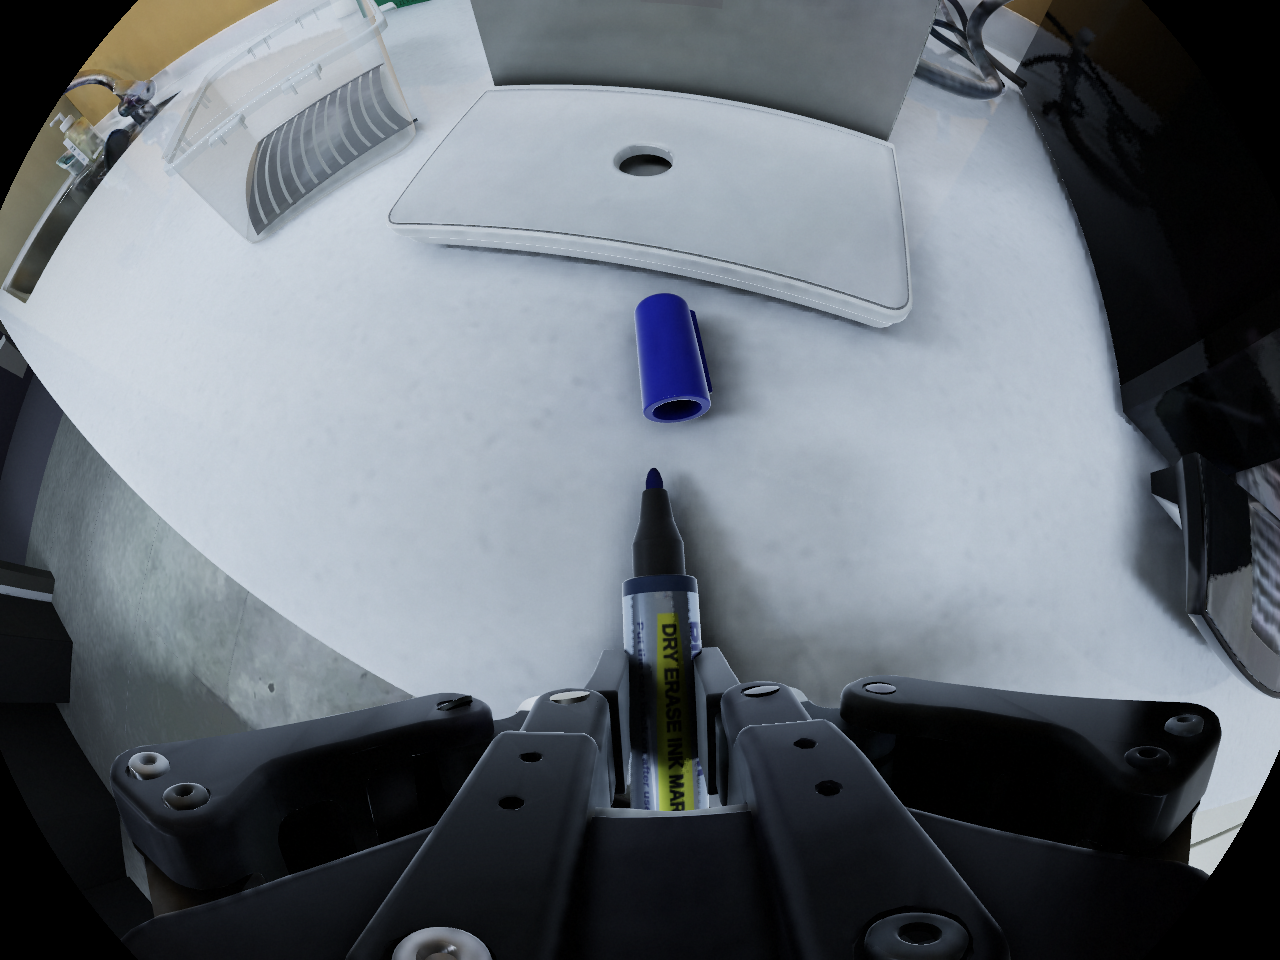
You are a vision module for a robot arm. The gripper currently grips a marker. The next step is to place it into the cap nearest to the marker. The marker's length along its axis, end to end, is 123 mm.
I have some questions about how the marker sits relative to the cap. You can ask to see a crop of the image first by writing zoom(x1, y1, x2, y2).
zoom(530, 360, 740, 570)
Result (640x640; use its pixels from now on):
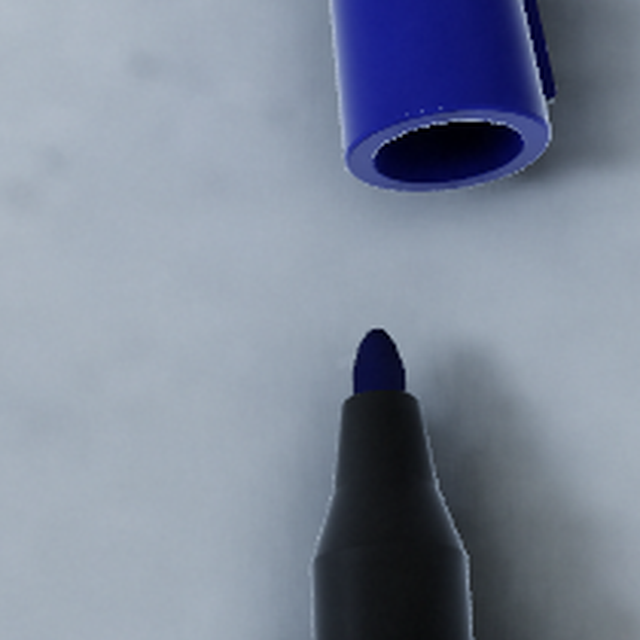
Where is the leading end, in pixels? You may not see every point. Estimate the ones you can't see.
[376, 329]
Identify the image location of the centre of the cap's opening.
[448, 153]
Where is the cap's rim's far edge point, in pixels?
[450, 181]
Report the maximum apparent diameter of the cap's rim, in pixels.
153
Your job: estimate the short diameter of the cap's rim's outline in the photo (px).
58
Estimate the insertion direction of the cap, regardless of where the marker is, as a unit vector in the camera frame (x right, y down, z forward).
[-0.11, -0.96, 0.26]
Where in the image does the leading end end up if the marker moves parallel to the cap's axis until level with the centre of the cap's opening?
[356, 175]
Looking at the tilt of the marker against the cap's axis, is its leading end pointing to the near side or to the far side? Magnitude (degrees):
7° to the far side
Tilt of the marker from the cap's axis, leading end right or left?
Right
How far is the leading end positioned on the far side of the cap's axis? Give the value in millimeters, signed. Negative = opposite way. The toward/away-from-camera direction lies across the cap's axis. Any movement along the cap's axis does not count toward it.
2.3
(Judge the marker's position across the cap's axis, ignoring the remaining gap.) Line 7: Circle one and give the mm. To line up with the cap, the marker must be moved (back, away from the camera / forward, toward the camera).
Forward, toward the camera, 2.3 mm
